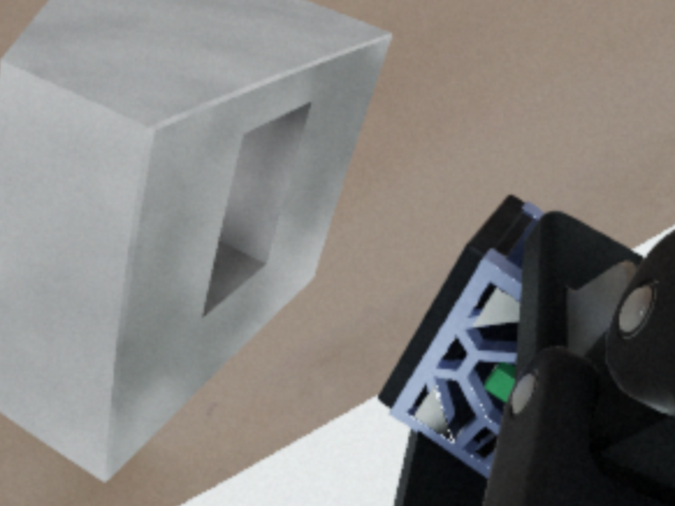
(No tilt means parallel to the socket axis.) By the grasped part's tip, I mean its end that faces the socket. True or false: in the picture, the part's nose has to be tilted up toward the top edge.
False
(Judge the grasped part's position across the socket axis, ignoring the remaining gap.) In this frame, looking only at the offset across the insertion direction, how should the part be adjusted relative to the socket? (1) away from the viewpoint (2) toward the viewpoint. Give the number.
1
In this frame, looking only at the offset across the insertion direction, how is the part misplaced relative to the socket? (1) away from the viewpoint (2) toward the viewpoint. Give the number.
2
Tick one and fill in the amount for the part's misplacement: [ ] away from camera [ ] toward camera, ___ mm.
Toward camera, 4.0 mm
